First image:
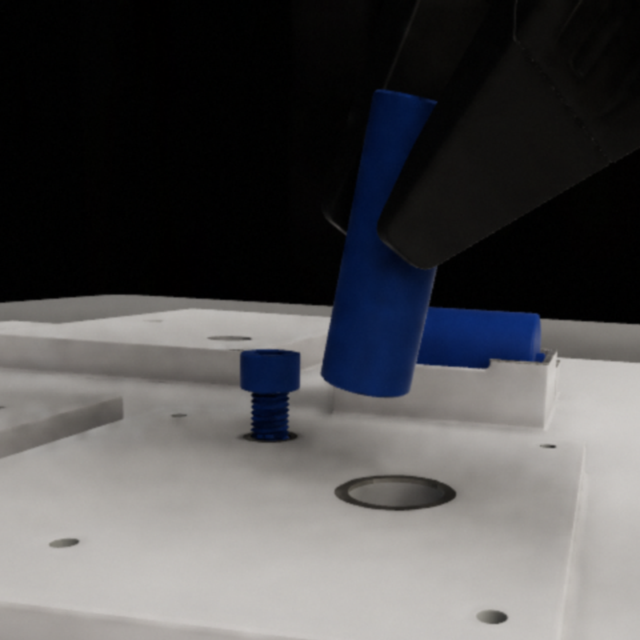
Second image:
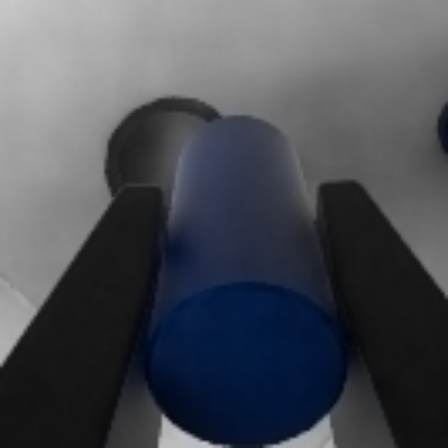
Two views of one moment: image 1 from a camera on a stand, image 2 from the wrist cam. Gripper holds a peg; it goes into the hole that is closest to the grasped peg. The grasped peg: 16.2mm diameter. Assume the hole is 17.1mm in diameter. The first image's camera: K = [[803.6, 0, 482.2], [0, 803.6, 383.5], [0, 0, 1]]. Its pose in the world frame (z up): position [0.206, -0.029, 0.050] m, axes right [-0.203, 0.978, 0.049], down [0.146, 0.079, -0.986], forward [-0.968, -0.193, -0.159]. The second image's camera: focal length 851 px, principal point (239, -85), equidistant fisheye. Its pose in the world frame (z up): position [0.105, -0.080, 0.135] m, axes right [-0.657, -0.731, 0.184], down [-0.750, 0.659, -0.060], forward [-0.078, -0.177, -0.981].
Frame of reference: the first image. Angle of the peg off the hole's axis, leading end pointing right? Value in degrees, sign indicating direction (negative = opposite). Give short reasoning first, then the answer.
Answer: Leading end at (365, 383)
30 mm back along its center line: (399, 216)
If it were straight, that would be at (369, 212)
The difference has a component of 29.7 px right
At about 5.88 px/mm, that's 29.7 / 5.88 = 5.1 mm
Its rear end leans asin(5.1 / 30) = 10° that way, so its leading end points left
=> -10
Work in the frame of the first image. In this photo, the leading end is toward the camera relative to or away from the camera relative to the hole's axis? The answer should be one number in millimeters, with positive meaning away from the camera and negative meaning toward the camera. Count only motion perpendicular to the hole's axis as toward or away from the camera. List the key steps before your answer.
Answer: The first image: leading end at (365, 383), hole at (396, 491)
The second image: leading end at (238, 172), hole at (173, 166)
Let g be the gap along the axis, d the offset away from the first image's camera, and s the offset to the right in the first image
s ≈ -6.1 mm
In the first image it looks 19.0 mm out along the axis: 0.96 g + 0.29 d + 0.01 s = 19.0
In the second image it looks 4.5 mm out along the axis: 0.25 g + 0.78 d + 0.57 s = 4.5
Solving: g = 18.6 mm, d = 4.3 mm
=> 4.3
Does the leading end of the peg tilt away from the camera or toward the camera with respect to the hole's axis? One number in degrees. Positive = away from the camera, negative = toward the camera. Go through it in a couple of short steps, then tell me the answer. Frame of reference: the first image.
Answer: If it were straight, the peg would be seen about 81° from end-on
It's seen about 75° from end-on
Its rear end leans 81 - 75 = 6° toward the camera, so its leading end points away from the camera
=> 6
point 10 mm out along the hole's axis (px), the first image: (398, 436)
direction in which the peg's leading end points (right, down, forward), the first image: [-0.23, 0.95, 0.23]
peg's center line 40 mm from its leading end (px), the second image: (244, 319)
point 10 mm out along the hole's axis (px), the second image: (181, 182)
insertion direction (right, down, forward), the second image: [-0.18, 0.06, 0.98]
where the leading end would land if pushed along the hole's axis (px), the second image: (216, 144)
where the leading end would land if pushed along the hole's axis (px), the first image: (362, 484)
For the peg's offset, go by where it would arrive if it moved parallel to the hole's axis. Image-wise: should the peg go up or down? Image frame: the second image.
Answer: Down
